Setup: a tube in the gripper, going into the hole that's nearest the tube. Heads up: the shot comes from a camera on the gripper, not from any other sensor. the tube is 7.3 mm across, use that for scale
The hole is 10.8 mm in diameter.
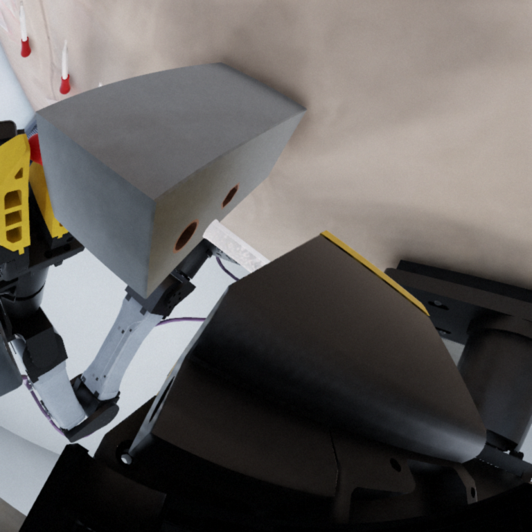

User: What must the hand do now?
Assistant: Shift the tube 7 mm toward the bottom of the picture and 4 mm nearer to the camera. Then guide it straight in.
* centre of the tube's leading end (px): (209, 228)
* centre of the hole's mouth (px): (186, 236)
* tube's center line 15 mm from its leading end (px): (246, 255)
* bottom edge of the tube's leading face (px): (202, 237)
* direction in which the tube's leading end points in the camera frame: [-0.79, -0.61, -0.07]
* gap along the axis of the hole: 4 mm
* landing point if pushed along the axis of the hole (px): (200, 221)
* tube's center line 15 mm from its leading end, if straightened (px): (246, 254)
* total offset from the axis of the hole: 8 mm
